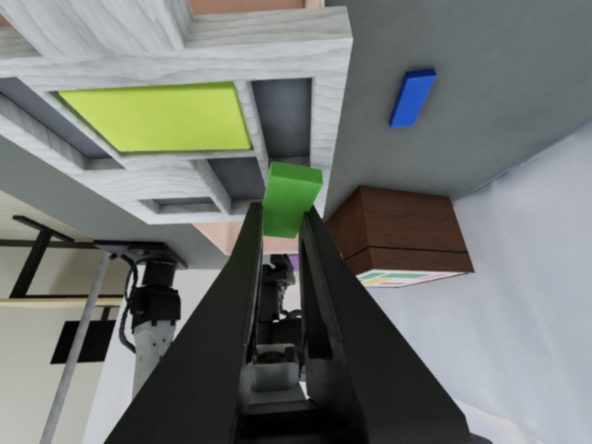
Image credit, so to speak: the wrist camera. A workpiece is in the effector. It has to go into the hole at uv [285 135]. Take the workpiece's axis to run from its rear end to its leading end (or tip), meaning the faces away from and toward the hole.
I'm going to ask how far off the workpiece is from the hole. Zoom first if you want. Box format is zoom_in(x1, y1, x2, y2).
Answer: zoom_in(150, 80, 370, 300)
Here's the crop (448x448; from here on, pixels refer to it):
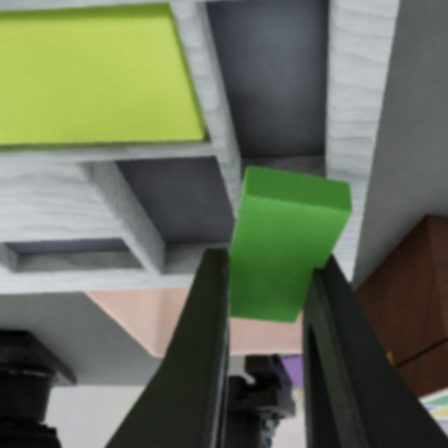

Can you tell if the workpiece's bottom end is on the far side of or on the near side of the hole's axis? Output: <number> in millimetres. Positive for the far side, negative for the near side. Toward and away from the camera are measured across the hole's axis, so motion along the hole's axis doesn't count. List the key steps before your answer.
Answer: Leading end at [275, 244], hole at [275, 112]
Gap along the axis ≈ 20.2 mm
Pushed straight in, it lands at [275, 168]
Its miss has a component of 56.1 px to the far side
Scale that way ≈ 3.21 px/mm
Offset = 56.1 / 3.21 = 17.5 mm
So: 17.5

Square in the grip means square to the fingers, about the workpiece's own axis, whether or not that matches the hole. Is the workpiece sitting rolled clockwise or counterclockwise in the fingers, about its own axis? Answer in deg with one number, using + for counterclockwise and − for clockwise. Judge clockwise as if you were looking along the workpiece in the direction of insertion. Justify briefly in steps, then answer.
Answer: Across its leading end, its midline runs from [231, 238] to [317, 250]
Square in the fingers, that would run from [231, 241] to [319, 247]
So it's rolled about 7° clockwise
So: -7

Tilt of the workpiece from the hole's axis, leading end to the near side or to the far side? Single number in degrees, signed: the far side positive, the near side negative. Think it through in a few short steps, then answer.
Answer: If it were straight, the workpiece would be seen about 61° from end-on
It's seen about 52° from end-on
Its rear end leans 61 - 52 = 9° to the near side, so its leading end points to the far side
So: 9

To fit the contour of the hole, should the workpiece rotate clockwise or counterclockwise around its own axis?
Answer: counterclockwise

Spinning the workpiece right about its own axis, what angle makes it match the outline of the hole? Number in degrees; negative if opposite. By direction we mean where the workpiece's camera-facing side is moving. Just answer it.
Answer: -16

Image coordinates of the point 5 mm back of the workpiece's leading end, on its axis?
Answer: [275, 263]

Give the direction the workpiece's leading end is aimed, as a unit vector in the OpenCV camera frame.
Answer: [-0.02, -0.85, 0.53]

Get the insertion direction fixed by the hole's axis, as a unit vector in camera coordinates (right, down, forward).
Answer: [-0.02, -0.92, 0.40]

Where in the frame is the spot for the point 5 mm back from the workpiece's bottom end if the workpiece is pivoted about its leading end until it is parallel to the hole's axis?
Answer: [275, 265]

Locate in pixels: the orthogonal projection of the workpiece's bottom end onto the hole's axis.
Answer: [275, 197]
